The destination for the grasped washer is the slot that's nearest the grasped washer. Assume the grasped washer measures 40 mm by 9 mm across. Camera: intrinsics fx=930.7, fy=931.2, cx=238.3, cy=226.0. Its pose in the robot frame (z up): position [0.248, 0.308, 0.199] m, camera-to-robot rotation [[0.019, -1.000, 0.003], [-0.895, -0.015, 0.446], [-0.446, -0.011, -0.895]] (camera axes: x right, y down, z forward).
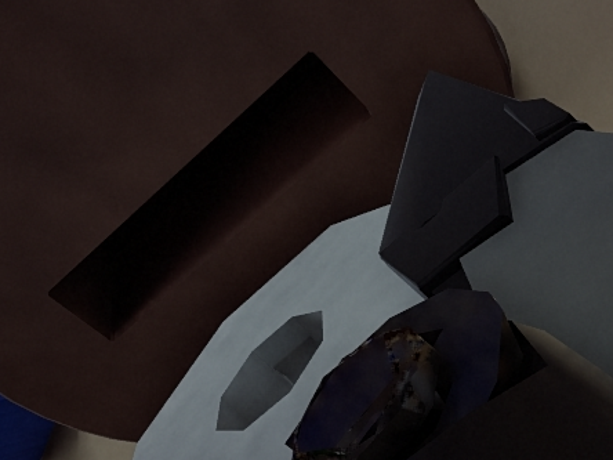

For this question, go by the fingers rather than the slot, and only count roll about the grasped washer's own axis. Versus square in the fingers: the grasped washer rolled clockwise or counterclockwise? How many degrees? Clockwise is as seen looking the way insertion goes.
3 degrees clockwise
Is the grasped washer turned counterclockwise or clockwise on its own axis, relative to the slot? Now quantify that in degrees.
2 degrees counterclockwise
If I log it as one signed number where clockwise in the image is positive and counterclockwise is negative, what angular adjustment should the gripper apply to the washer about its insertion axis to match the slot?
2°
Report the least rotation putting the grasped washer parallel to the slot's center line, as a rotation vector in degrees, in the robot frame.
[9, -9, 0]
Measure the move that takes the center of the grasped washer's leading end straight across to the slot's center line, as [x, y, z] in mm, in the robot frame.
[5.4, 7.3, 8.6]
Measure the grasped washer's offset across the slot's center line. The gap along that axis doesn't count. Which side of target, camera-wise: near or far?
Far.
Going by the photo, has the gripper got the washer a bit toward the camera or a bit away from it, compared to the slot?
A bit away from the camera, 8.9 mm.
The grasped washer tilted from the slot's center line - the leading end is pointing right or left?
right
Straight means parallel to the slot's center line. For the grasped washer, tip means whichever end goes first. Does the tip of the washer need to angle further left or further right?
Further left
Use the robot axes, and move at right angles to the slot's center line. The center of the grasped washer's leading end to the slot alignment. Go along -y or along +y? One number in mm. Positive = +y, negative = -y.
7.3
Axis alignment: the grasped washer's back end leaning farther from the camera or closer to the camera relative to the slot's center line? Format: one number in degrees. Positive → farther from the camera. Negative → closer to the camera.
-10
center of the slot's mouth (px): [204, 207]
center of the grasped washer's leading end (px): [305, 300]
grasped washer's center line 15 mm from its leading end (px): [305, 372]
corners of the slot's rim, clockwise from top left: [45, 293], [310, 49], [373, 114], [112, 342]
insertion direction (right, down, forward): [-0.10, -0.50, 0.86]
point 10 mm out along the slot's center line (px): [210, 254]
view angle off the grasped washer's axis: 27 degrees
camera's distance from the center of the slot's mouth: 10.5 cm
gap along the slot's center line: 9.1 mm
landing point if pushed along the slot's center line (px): [292, 256]
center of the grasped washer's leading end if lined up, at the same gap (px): [209, 249]
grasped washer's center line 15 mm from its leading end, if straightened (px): [330, 390]
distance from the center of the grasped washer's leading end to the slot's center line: 12.5 mm
